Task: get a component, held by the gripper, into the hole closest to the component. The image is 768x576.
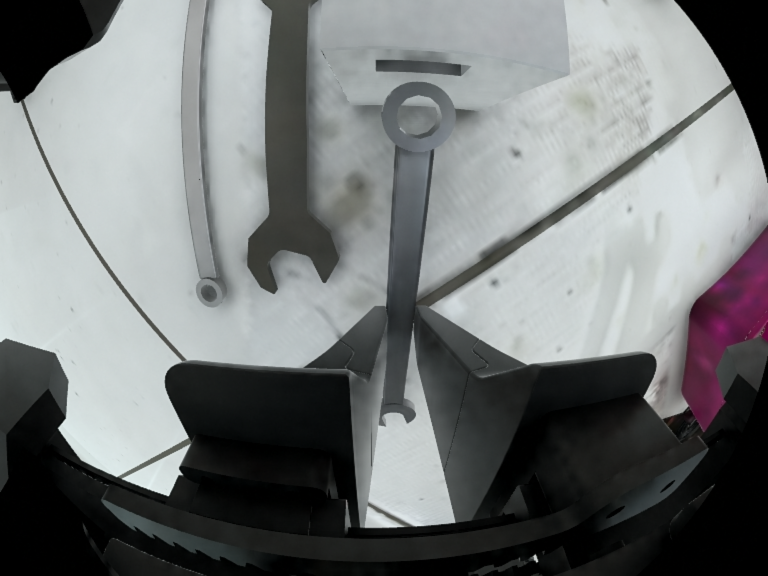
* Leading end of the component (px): (420, 81)
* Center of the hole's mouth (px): (421, 67)

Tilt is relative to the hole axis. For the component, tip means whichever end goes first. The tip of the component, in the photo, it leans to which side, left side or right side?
right

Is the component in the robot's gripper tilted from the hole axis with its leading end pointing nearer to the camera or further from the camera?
Nearer
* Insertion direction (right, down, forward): [0.00, -0.92, -0.39]
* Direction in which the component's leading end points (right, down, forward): [0.03, -0.79, -0.61]

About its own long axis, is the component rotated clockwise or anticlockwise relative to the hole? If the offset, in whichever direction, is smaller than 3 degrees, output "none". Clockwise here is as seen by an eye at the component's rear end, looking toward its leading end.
none
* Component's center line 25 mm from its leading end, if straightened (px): (418, 181)

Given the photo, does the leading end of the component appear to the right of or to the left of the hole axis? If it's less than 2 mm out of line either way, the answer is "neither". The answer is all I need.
neither
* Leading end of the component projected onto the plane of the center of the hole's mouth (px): (420, 67)
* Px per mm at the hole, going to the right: 4.2
